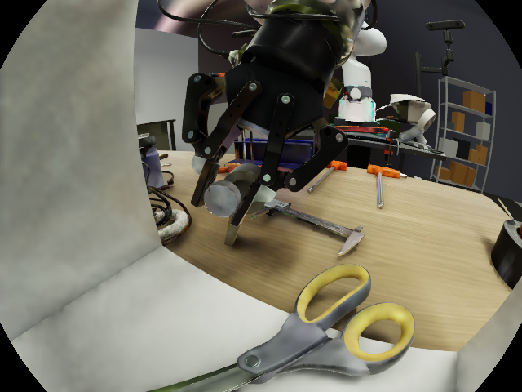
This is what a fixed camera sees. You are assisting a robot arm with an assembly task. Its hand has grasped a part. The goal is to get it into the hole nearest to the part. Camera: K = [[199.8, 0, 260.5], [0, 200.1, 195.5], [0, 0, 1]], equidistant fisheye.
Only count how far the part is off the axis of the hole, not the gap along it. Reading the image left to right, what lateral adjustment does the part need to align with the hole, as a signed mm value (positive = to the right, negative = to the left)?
+6.3 mm
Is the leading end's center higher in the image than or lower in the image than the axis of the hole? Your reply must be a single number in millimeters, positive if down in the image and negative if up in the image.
-11.4
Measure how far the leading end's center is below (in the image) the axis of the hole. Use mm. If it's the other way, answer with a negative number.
-11.4
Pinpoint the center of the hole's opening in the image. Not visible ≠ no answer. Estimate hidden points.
(243,193)
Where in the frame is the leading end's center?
(224,195)
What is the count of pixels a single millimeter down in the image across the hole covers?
0.9
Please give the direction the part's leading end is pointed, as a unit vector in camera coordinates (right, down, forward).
[0.16, -0.38, 0.91]
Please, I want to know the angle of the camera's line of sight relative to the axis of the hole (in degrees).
27°
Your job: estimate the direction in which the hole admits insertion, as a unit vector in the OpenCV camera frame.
[0.17, -0.39, 0.91]
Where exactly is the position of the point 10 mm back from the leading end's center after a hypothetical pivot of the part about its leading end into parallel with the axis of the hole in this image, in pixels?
(220,200)
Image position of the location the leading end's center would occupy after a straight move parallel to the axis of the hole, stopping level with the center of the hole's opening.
(236,182)
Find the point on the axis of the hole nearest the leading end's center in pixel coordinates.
(233,209)
